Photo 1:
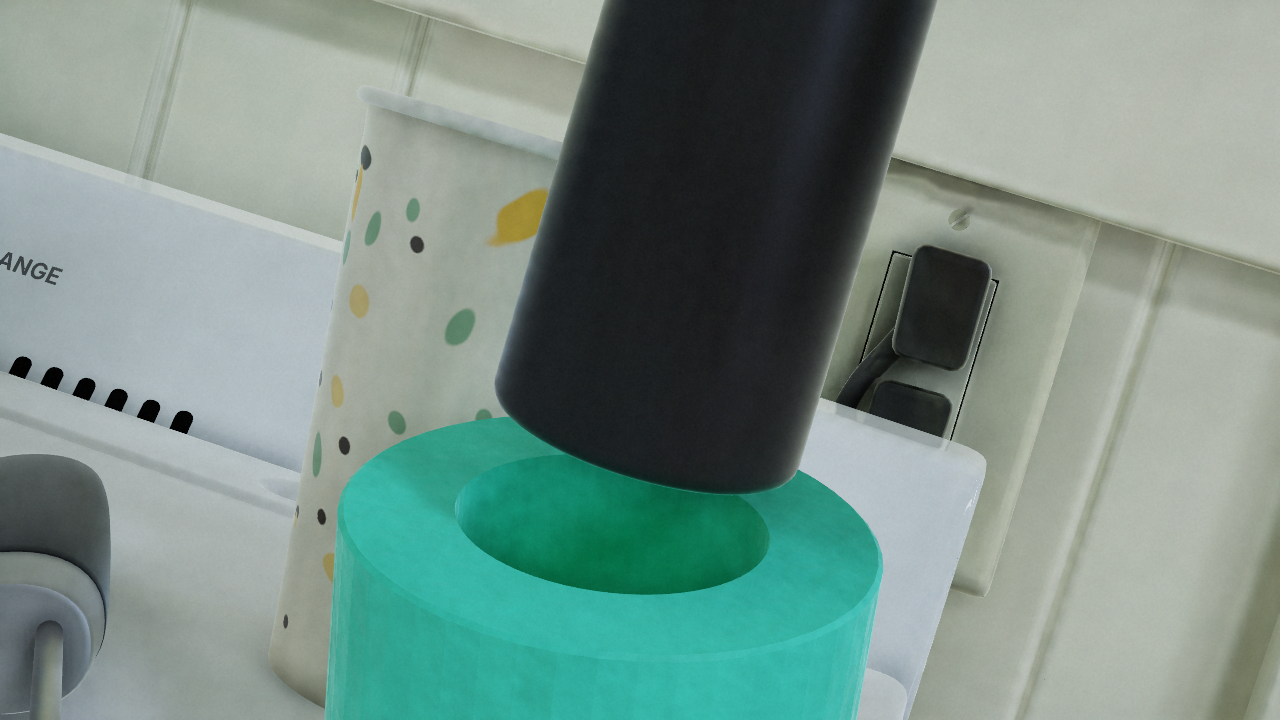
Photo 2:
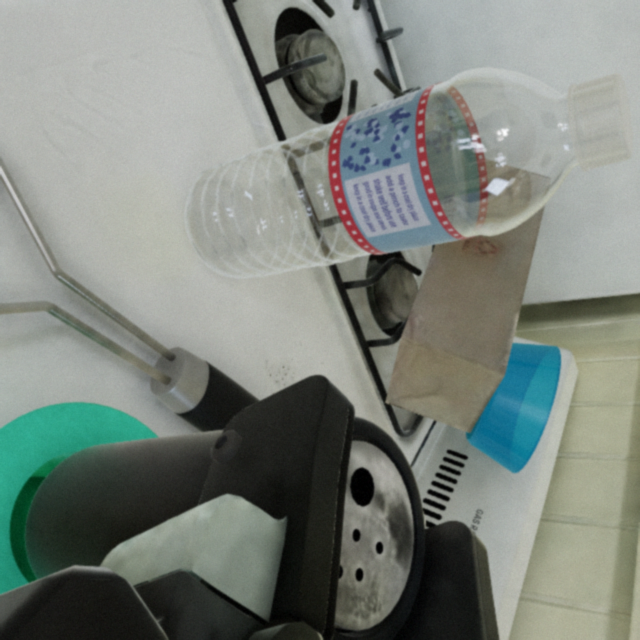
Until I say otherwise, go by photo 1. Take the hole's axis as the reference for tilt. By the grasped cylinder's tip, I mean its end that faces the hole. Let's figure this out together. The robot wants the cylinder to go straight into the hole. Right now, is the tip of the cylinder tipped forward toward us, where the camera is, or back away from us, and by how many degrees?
Forward toward us, 5.2 degrees.

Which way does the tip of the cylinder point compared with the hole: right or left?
Left

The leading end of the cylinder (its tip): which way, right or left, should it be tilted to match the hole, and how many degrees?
Right, 8.9°

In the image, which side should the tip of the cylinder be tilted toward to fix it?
Right

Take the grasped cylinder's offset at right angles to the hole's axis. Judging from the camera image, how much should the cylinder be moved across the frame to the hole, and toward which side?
2.6 mm toward the left

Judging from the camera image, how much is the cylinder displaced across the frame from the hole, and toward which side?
2.6 mm toward the right

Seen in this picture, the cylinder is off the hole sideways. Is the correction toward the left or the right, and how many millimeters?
Toward the left, 2.6 mm
